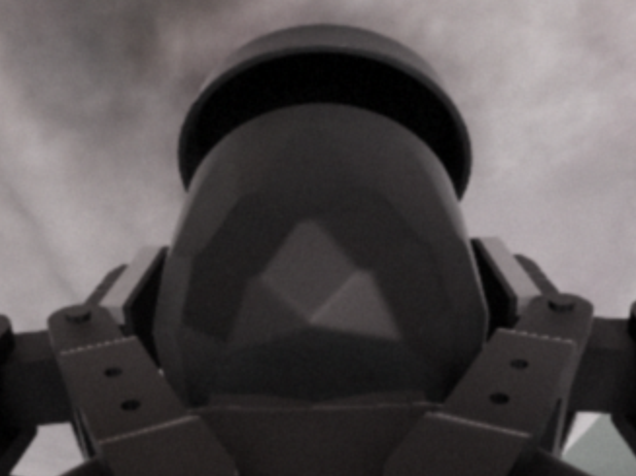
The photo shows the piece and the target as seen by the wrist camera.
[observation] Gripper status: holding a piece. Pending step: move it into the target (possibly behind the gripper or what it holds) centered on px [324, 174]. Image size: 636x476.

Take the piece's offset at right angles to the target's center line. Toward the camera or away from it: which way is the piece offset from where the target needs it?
Away
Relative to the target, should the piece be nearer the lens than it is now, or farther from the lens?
Nearer
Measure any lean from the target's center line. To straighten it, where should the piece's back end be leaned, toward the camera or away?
It should be leaned away from the camera.
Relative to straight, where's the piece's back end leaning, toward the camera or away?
It's leaning toward the camera.
